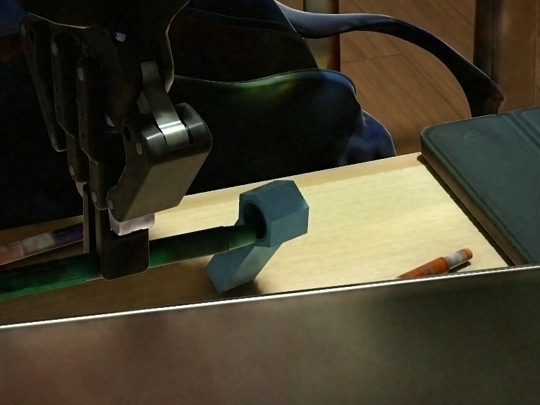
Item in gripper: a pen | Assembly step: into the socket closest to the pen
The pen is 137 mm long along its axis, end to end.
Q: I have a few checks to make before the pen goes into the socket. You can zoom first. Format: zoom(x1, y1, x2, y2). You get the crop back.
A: zoom(160, 130, 320, 290)
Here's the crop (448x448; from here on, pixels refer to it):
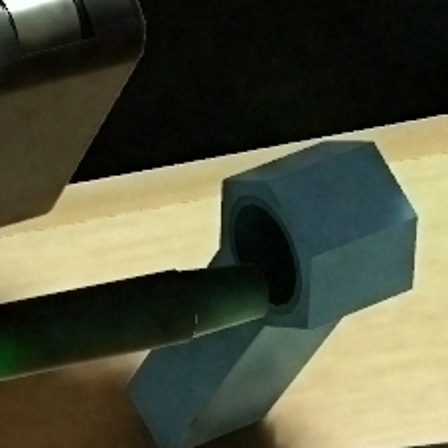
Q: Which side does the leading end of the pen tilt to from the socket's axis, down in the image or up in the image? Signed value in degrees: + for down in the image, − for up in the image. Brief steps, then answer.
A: Leading end at (257, 289)
30 mm back along its center line: (86, 324)
If it were straight, that would be at (100, 351)
The difference has a component of 30.5 px up in the image
At about 6.41 px/mm, that's 30.5 / 6.41 = 4.8 mm
Its tail end leans asin(4.8 / 30) = 9° that way, so its leading end points down in the image
Final answer: 9
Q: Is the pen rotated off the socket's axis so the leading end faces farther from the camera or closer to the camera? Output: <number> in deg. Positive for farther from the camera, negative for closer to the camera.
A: -4
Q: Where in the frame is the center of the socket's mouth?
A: (264, 255)
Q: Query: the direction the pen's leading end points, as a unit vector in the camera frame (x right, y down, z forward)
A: [0.88, -0.17, 0.43]
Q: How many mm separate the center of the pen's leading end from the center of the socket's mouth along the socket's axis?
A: 3.5 mm
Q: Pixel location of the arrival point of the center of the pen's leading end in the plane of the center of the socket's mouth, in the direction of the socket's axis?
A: (274, 282)
